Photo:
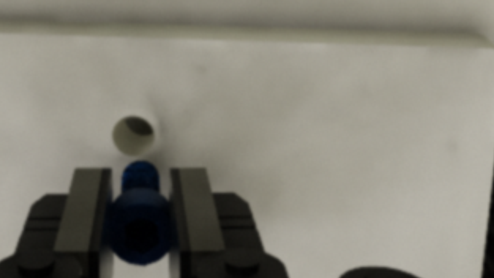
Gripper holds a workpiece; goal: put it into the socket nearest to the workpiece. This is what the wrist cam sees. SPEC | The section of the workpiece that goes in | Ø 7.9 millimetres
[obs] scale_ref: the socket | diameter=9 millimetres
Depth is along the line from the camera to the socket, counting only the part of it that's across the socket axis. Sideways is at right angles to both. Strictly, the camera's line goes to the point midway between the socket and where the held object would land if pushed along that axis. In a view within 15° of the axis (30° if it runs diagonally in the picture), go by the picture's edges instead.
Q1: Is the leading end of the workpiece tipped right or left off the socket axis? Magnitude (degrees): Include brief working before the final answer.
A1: Leading end at (140, 176)
20 mm back along its center line: (140, 217)
If it were straight, that would be at (123, 216)
The difference has a component of 16.0 px right
At about 5.26 px/mm, that's 16.0 / 5.26 = 3.0 mm
Its rear end leans asin(3.0 / 20) = 9° that way, so its leading end points left
Answer: 9 deg left
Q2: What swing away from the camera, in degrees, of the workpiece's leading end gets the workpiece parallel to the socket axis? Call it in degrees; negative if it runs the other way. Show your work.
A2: Leading end at (140, 176)
20 mm back along its center line: (140, 217)
If it were straight, that would be at (123, 216)
The difference has a component of 6.7 px closer to the camera
At about 4.76 px/mm, that's 6.7 / 4.76 = 1.4 mm
Its rear end leans asin(1.4 / 20) = 4° that way, so its leading end points farther from the camera
Answer: -4
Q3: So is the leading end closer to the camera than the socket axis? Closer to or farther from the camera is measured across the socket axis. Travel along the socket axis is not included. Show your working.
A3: Leading end at (140, 176), socket at (133, 136)
Gap along the axis ≈ 3.7 mm
Pushed straight in, it lands at (143, 170)
Its miss has a component of 26.6 px farther from the camera
Scale that way ≈ 4.28 px/mm
Offset = 26.6 / 4.28 = 6.2 mm
Answer: no
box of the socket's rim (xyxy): [113, 116, 153, 155]
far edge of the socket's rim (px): (125, 154)
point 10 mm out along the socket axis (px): (124, 152)
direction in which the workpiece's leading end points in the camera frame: [-0.05, -0.27, 0.96]
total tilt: 10 deg
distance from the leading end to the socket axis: 8.0 mm
